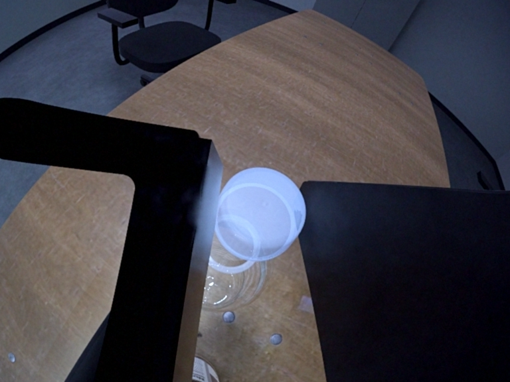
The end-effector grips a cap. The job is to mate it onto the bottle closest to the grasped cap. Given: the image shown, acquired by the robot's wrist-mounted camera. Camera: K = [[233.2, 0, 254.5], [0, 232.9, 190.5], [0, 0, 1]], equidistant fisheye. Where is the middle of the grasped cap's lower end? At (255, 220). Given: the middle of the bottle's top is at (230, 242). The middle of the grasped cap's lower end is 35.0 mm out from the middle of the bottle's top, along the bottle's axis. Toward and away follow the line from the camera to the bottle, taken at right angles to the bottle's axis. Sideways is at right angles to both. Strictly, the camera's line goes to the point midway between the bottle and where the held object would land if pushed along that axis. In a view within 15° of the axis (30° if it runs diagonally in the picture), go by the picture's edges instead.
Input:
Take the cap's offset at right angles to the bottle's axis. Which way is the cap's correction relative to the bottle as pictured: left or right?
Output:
Left
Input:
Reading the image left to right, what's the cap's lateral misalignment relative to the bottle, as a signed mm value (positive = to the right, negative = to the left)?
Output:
+4 mm
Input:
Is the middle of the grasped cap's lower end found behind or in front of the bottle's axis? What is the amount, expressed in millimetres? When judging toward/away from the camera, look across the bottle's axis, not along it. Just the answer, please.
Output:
0 mm
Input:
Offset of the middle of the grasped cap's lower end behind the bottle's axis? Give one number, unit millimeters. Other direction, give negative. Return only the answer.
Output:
0
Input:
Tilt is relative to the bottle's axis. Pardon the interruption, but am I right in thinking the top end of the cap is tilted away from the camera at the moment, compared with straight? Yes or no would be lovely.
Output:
No
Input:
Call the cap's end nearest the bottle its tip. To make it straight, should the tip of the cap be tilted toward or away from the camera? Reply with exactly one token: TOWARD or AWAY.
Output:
TOWARD
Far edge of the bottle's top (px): (245, 218)
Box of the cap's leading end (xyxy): [213, 182, 294, 261]
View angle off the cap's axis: 22°
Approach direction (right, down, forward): [-0.24, 0.48, 0.84]
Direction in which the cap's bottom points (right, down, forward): [-0.21, 0.43, 0.88]
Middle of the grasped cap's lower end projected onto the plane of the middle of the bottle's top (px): (237, 247)
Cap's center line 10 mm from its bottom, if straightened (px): (263, 207)
